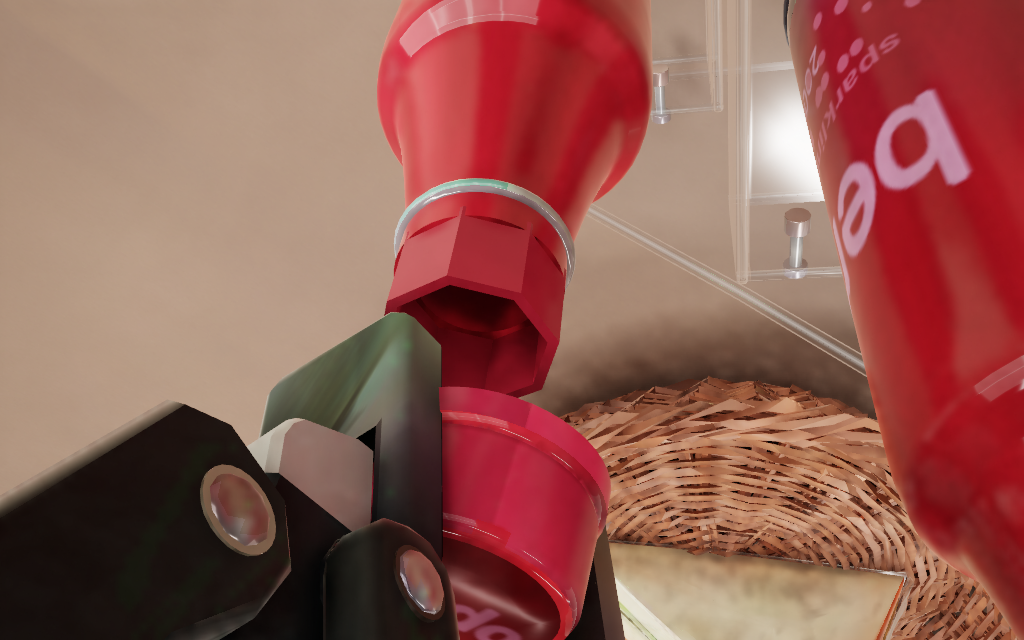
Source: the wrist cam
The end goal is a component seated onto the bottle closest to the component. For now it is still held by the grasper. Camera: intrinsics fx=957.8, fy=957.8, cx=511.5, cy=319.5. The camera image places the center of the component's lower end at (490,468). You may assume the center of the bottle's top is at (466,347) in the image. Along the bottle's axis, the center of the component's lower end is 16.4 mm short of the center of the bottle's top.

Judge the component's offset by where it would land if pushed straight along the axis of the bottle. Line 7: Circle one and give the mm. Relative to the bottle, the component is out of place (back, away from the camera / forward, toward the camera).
Back, away from the camera, 3.1 mm
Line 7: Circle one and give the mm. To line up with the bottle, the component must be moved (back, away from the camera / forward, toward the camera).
Forward, toward the camera, 3.1 mm
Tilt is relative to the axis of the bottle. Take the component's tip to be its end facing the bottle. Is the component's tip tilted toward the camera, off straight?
Yes.
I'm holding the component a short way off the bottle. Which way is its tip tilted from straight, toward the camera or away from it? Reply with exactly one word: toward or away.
toward
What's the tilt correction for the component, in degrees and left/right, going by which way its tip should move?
8° left
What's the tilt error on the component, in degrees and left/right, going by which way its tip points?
8° right
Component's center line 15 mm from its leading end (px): (454,578)
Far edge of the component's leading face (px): (478,530)
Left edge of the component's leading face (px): (374,434)
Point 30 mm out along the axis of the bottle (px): (428,542)
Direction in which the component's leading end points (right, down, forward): [0.25, -0.70, 0.68]
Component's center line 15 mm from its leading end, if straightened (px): (473,578)
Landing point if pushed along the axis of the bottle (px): (505,370)
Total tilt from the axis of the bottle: 9°
